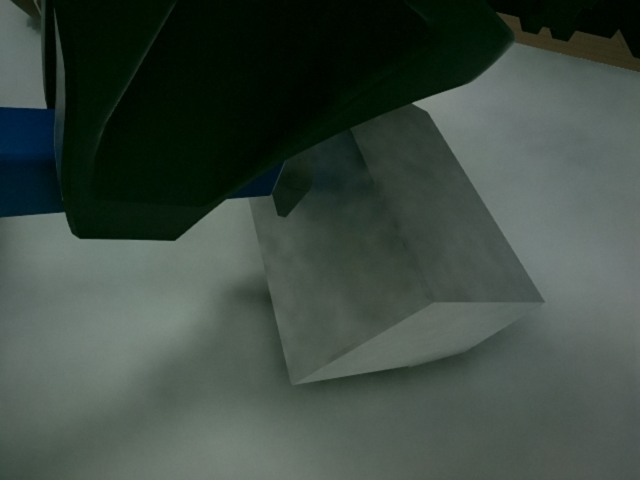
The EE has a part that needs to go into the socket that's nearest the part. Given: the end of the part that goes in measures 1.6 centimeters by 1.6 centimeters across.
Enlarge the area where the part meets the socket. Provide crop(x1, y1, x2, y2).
crop(210, 80, 390, 260)
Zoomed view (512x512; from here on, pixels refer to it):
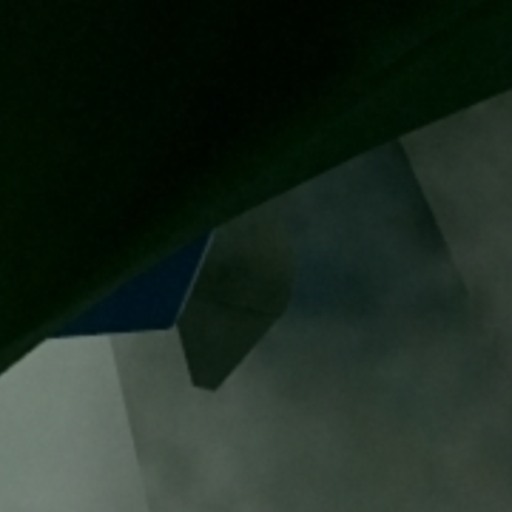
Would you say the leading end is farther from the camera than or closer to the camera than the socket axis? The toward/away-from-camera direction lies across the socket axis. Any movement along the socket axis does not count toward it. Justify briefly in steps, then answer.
Leading end at [180, 220], socket at [226, 276]
Gap along the axis ≈ 3.3 mm
Pushed straight in, it lands at [211, 228]
Its miss has a component of 25.8 px farther from the camera
Scale that way ≈ 5.71 px/mm
Offset = 25.8 / 5.71 = 4.5 mm
Answer: farther
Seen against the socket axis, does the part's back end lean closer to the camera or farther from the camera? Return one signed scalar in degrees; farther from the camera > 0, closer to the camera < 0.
2
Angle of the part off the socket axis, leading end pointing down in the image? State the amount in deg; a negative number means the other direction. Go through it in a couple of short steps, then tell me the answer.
Leading end at [180, 220]
10 mm back along its center line: [74, 222]
If it were straight, that would be at [79, 191]
The difference has a component of 30.8 px down in the image
At about 11.92 px/mm, that's 30.8 / 11.92 = 2.6 mm
Its back end leans asin(2.6 / 10) = 15° that way, so its leading end points up in the image
Answer: -15
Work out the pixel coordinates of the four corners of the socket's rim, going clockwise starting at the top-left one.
[253, 140], [305, 287], [199, 409], [160, 267]
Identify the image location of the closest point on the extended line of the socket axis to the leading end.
[194, 268]
